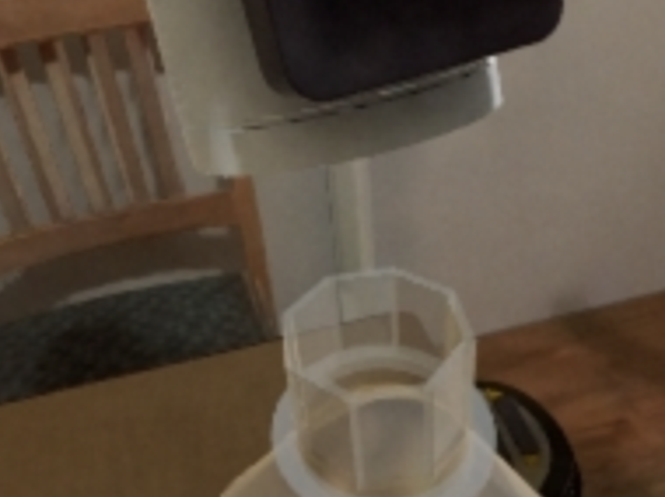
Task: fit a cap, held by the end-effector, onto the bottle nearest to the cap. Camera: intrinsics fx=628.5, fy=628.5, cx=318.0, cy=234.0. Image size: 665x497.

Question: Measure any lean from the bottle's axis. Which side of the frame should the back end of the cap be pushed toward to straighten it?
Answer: Right
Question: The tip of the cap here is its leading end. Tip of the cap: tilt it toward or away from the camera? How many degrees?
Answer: Away, 14.8°
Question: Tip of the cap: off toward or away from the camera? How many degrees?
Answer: Toward, 14.8°
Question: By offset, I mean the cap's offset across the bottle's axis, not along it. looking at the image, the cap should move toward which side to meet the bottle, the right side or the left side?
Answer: the right side
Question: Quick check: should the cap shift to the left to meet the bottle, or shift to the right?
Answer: It should shift to the right.
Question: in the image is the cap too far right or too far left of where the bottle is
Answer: too far left
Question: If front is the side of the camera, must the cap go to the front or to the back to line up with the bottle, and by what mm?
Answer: To the back, 2.3 mm.
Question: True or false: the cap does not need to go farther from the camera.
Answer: False
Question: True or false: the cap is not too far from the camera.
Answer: True
